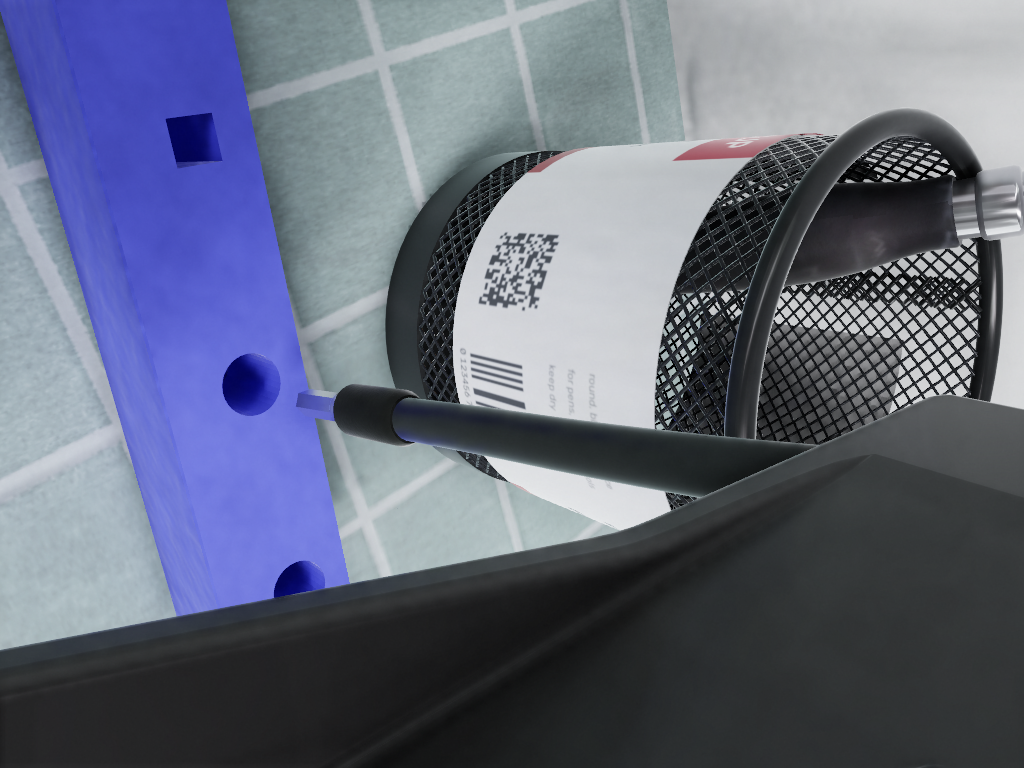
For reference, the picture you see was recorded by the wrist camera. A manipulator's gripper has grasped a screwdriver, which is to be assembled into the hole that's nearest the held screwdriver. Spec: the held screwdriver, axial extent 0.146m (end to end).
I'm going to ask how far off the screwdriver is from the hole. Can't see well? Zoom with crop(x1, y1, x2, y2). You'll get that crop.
crop(150, 280, 420, 550)
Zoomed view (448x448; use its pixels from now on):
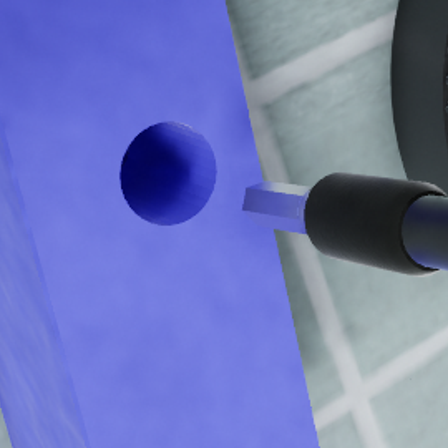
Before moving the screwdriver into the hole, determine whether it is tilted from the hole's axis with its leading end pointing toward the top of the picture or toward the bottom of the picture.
down
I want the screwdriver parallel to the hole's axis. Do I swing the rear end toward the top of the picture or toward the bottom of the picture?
down
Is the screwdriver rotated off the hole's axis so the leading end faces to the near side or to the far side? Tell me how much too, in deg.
far side, 4.8°
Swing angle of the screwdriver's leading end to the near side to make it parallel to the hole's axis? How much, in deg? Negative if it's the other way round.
+4.8
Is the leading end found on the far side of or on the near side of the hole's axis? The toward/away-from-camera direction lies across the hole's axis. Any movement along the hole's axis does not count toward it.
far side
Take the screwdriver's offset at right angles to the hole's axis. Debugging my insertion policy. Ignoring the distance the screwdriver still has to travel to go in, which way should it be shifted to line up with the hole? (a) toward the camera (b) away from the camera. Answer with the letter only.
a
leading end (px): [257, 202]
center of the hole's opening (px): [169, 173]
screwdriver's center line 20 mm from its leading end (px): [361, 217]
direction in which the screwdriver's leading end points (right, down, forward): [-0.64, -0.05, 0.77]
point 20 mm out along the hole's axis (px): [267, 212]
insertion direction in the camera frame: [-0.66, -0.17, 0.73]
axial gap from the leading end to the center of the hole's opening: 0.94 cm
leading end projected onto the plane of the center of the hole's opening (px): [213, 185]
